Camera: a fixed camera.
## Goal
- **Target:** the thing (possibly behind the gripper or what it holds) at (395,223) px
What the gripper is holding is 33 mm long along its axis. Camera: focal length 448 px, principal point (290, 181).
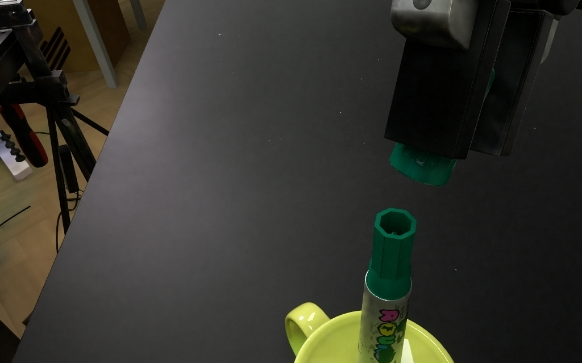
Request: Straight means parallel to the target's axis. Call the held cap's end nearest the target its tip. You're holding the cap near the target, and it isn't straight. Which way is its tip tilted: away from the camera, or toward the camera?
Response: toward
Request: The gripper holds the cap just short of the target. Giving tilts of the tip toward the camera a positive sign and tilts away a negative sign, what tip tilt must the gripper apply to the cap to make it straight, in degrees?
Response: -22°
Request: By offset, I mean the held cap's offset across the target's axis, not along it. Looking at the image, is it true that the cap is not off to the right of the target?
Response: No
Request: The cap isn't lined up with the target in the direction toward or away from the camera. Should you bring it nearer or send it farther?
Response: Nearer
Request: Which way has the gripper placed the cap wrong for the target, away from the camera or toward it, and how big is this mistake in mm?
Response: Away from the camera, 4 mm.
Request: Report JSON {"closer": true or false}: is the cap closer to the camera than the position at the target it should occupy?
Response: {"closer": false}
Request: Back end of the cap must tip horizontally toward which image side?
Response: Left
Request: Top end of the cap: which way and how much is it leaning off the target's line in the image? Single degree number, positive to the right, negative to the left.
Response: 15°
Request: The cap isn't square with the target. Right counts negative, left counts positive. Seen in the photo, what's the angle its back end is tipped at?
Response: -15°
